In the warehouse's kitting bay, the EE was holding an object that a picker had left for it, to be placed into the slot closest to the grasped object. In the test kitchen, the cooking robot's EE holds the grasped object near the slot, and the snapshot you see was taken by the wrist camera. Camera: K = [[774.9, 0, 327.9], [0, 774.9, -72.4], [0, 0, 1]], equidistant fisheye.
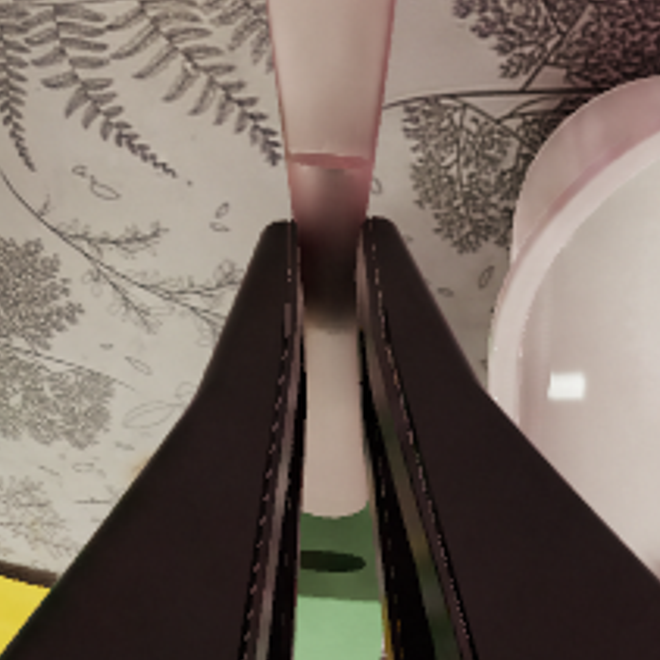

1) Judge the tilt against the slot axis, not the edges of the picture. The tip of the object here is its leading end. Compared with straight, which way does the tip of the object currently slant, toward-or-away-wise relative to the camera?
Away from the camera
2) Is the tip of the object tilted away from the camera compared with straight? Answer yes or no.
yes
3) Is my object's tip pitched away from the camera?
Yes.
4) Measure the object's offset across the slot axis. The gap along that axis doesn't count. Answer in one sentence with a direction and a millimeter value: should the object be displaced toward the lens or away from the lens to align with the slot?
It should be displaced 5.0 mm away from the lens.
